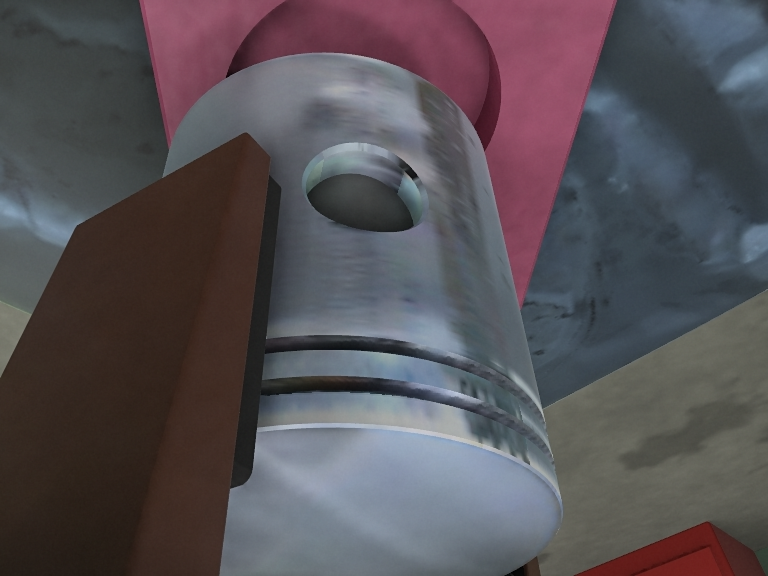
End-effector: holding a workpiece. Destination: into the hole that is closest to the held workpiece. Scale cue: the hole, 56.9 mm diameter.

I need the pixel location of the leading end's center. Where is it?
(330, 196)
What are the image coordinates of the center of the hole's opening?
(364, 117)
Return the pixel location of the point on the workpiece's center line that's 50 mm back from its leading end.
(328, 453)
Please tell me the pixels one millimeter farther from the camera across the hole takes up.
4.2
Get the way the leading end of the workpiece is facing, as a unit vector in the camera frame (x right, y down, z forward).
[-0.05, -0.76, 0.65]
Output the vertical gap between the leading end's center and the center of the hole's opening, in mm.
25.1 mm
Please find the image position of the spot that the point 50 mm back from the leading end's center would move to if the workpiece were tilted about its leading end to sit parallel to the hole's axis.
(360, 443)
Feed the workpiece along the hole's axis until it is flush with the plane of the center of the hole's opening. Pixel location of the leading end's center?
(320, 117)
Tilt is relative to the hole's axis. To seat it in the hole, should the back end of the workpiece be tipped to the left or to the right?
right
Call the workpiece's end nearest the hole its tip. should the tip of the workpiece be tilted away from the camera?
yes
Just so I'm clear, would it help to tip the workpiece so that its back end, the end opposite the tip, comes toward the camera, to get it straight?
Yes
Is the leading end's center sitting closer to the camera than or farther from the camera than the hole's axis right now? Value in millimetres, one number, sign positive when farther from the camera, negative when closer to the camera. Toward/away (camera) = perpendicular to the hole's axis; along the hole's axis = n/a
-1.6
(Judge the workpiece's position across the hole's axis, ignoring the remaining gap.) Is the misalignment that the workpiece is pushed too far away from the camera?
No
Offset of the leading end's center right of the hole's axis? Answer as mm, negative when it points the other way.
-8.9
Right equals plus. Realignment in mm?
8.9 mm
